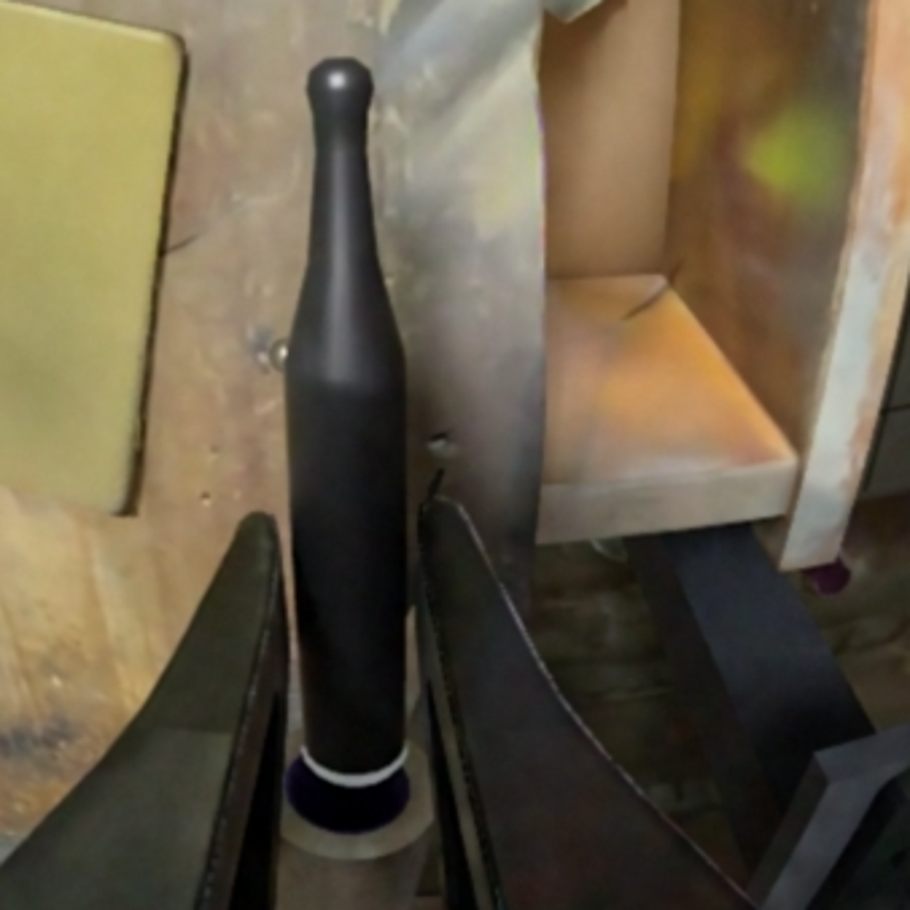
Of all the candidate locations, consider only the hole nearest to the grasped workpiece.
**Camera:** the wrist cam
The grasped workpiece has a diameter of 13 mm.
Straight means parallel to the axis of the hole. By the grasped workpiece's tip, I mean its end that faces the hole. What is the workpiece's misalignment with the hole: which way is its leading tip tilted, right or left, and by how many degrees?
Right, 6 degrees
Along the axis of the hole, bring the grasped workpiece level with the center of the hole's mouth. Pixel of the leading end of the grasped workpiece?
(349, 803)
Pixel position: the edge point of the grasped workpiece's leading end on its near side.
(350, 791)
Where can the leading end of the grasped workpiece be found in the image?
(355, 759)
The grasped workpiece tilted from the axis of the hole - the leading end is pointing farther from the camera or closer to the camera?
closer
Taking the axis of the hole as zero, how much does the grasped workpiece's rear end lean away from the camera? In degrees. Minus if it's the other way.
7
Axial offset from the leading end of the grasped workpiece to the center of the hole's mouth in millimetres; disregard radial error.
11.5 mm
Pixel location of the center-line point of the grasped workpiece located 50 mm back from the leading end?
(346, 432)
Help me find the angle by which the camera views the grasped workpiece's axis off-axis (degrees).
43°
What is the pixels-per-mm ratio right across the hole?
7.3
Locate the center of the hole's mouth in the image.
(347, 786)
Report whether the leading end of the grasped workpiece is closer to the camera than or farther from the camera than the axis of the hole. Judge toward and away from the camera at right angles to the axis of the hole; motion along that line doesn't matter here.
closer
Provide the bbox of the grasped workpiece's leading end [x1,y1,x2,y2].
[307, 728, 402, 791]
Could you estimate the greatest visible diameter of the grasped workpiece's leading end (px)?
95 px
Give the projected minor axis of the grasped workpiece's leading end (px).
63 px
